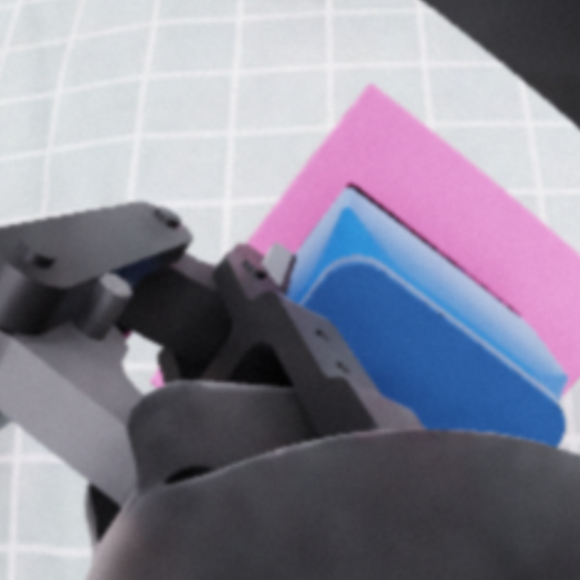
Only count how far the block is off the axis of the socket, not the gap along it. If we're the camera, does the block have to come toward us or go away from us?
away from us
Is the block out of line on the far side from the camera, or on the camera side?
On the camera side, 4.0 mm.
